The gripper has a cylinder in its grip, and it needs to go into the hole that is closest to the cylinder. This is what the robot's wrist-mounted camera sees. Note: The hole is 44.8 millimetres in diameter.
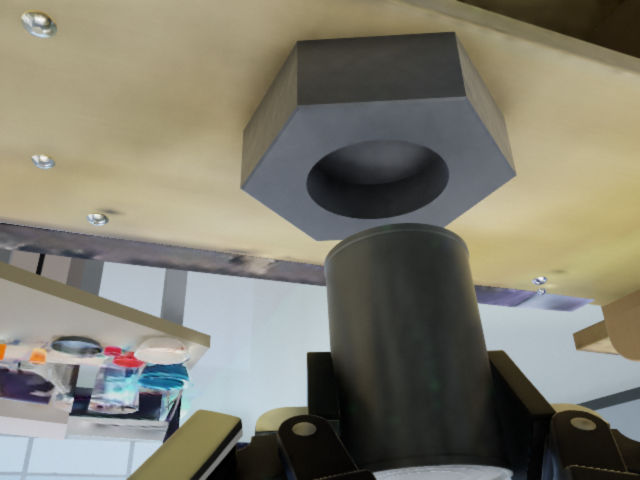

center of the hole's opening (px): (377, 183)
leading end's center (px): (395, 262)
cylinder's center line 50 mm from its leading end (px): (417, 433)
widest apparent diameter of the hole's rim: 143 px
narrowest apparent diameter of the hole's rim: 78 px
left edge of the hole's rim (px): (307, 190)
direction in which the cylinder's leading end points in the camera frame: [-0.04, -0.85, 0.52]
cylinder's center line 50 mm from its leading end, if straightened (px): (410, 436)
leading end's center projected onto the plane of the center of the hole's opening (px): (388, 187)
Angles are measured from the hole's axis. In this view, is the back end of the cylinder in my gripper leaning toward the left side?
No
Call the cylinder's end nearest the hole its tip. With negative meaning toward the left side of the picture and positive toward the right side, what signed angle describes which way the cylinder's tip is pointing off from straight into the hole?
-2°
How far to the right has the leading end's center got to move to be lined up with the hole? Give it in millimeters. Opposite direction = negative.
-3.6
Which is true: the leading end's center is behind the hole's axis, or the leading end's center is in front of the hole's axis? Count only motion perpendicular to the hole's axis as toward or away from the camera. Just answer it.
behind
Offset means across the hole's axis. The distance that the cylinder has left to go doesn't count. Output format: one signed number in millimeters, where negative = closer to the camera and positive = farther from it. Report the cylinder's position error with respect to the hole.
3.1
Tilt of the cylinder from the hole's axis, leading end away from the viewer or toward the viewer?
away
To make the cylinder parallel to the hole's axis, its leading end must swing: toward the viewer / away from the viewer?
toward
